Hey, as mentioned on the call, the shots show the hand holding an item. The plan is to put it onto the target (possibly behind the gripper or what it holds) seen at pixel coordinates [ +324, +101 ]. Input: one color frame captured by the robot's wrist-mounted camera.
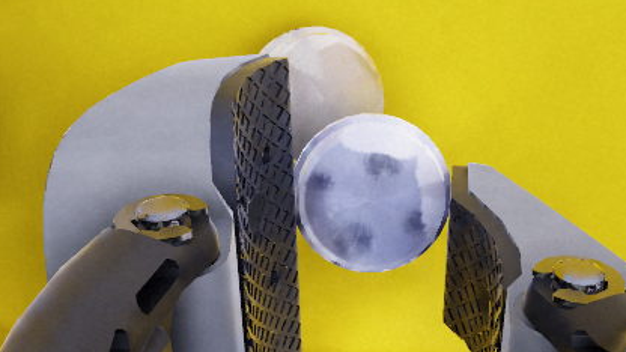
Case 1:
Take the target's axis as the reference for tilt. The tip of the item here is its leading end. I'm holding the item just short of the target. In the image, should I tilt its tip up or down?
Down
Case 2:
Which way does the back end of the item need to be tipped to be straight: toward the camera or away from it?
The back end needs to be tipped away from the camera.
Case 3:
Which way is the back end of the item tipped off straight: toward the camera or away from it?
The back end is tipped toward the camera.
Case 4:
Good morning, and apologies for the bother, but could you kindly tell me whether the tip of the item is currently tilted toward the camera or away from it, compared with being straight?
Away
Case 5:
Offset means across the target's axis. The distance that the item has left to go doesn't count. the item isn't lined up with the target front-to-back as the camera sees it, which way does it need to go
forward, toward the camera
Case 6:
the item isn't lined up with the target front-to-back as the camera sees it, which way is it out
back, away from the camera
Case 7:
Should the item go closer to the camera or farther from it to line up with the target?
Closer
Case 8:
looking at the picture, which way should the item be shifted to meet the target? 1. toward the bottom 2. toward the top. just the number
2
